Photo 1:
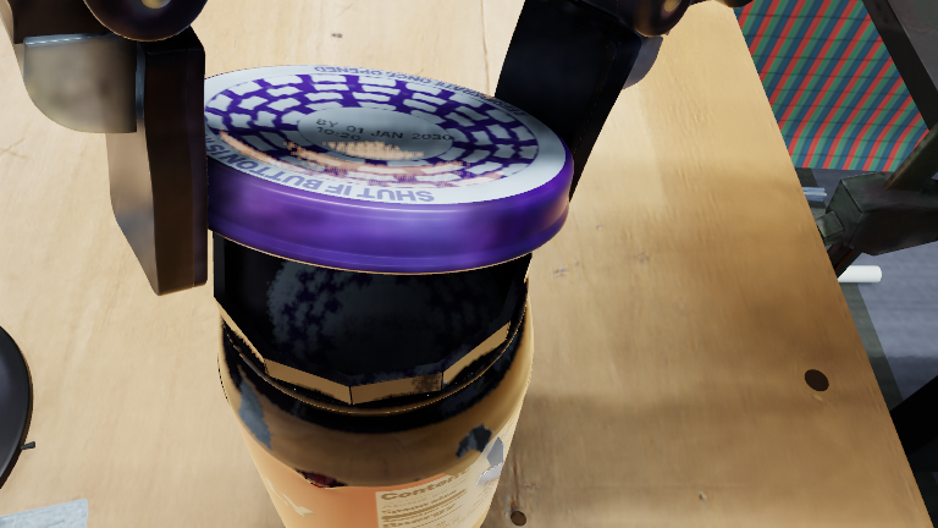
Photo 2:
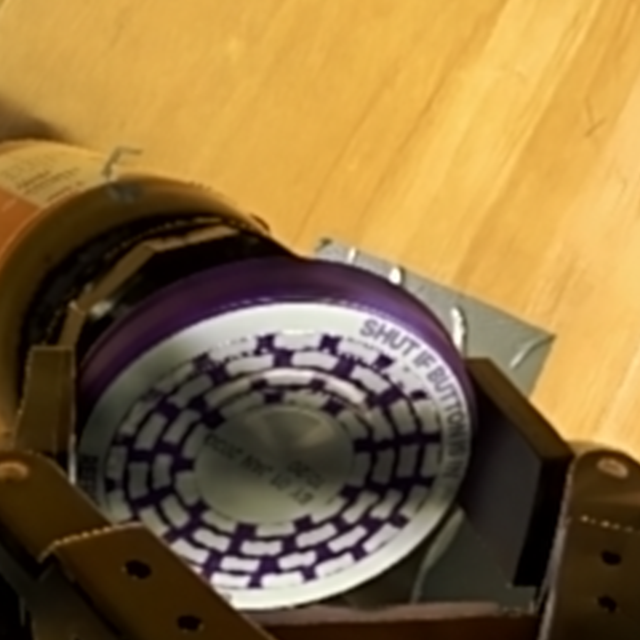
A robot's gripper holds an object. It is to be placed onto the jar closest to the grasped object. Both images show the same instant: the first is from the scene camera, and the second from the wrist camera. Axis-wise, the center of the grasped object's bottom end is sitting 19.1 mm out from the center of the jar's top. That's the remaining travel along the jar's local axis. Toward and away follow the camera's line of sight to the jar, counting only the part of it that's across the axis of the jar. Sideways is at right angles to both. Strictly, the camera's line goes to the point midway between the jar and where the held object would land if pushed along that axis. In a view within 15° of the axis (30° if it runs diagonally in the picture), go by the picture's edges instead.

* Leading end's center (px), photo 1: (372, 173)
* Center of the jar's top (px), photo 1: (374, 240)
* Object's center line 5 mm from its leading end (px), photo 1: (375, 145)
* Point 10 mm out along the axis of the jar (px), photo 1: (372, 207)
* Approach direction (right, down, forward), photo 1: [-0.07, 0.57, 0.82]
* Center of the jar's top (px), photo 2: (216, 402)
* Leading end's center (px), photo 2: (267, 436)
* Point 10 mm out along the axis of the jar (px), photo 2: (242, 420)
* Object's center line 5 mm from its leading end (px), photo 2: (272, 457)
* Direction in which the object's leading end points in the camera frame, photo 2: [-0.01, -0.55, 0.83]
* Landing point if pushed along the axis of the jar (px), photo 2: (215, 400)
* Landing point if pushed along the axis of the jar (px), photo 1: (375, 241)
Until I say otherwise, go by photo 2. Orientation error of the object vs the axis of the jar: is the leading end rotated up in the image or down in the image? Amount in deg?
Up, 26 degrees
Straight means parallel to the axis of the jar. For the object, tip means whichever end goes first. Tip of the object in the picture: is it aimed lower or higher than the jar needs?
higher
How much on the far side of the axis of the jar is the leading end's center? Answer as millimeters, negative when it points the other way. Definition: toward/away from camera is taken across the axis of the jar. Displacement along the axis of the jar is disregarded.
-0.3
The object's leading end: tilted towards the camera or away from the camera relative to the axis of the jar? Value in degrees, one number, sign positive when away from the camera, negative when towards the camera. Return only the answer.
4
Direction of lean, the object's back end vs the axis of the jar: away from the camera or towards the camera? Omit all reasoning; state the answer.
Towards
